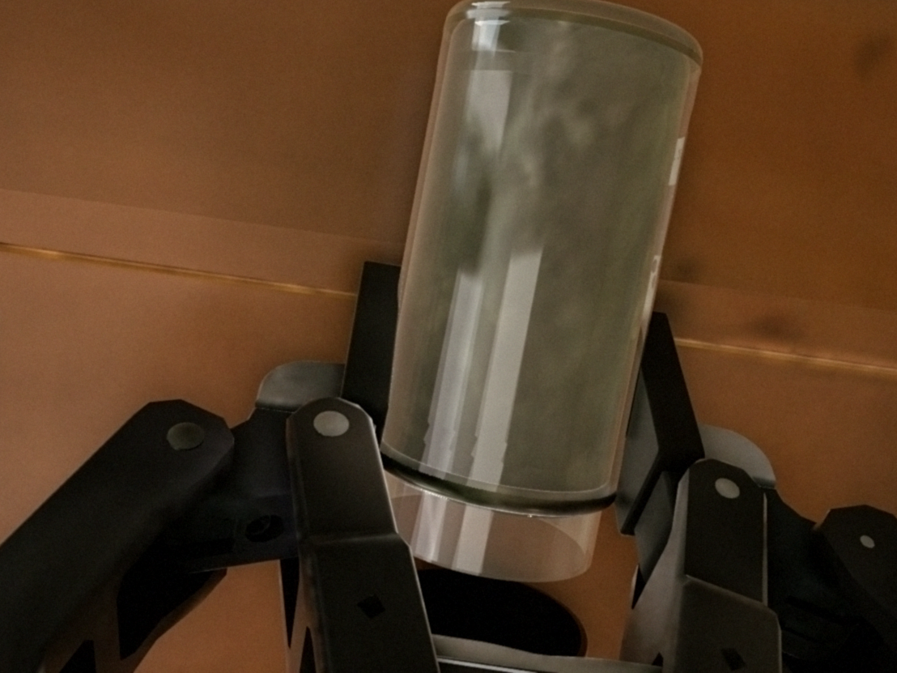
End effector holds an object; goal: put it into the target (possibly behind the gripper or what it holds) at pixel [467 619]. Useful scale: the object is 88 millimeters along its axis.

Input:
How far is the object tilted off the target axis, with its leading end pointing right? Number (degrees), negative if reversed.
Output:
-4
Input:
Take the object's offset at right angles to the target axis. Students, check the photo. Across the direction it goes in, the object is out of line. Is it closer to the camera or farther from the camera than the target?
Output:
Closer
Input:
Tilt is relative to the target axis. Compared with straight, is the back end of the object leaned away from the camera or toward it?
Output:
Away from the camera
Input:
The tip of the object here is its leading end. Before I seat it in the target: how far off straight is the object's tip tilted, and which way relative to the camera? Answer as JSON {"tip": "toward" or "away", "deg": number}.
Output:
{"tip": "toward", "deg": 3}
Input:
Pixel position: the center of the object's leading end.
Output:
(477, 532)
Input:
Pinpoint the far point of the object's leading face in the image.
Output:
(480, 499)
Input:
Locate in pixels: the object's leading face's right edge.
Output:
(591, 556)
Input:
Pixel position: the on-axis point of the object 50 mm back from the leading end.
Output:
(531, 251)
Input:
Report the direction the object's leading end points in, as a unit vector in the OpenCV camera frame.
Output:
[-0.18, 0.98, 0.06]
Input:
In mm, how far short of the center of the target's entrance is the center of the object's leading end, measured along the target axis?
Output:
19 mm
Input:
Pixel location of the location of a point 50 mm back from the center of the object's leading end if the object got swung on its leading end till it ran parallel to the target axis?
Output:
(509, 248)
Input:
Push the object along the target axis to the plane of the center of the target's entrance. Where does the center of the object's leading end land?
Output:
(466, 637)
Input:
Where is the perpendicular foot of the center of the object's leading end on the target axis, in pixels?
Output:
(478, 518)
